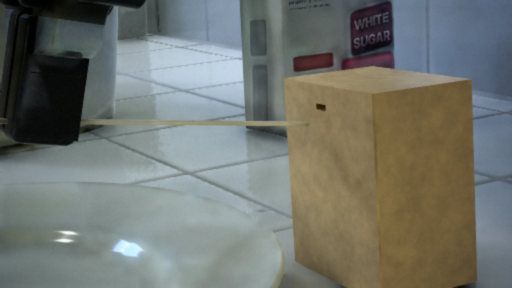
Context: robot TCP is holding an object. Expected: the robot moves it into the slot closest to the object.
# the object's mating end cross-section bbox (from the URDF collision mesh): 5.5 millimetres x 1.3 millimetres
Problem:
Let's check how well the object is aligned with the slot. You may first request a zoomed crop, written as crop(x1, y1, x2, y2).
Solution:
crop(220, 60, 360, 200)
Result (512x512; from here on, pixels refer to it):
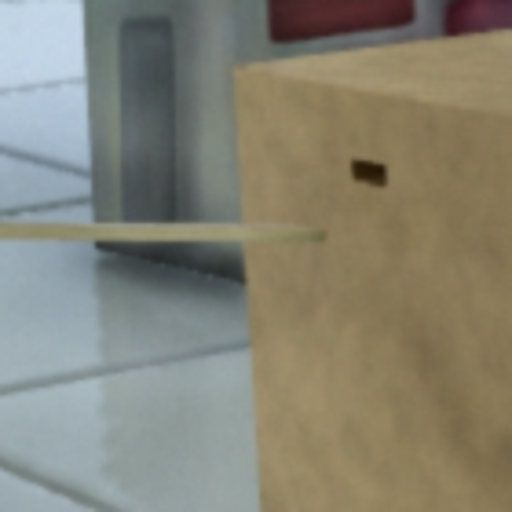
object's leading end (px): (313, 233)
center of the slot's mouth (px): (369, 173)
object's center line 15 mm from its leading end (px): (189, 232)
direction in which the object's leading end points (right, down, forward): [0.82, 0.00, 0.57]

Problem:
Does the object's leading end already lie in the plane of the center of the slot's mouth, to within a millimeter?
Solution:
no
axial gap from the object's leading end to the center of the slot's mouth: 3 mm
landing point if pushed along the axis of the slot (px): (341, 229)

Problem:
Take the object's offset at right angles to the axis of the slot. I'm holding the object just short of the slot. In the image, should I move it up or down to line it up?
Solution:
up

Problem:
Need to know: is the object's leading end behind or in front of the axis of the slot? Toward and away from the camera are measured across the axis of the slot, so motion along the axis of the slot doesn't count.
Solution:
behind

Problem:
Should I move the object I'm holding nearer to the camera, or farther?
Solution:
I should move it nearer.

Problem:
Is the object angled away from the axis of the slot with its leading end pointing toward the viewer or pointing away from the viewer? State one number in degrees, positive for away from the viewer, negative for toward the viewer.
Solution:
+9

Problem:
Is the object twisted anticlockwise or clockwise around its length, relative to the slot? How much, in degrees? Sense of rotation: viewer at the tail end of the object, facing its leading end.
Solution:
Unclear from this view: probably between 26° clockwise and 5° anticlockwise. A closer look or another angle would help.

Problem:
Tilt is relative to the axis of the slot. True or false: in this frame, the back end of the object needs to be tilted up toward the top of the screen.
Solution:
False

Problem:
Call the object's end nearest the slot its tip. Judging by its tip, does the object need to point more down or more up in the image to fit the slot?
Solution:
up
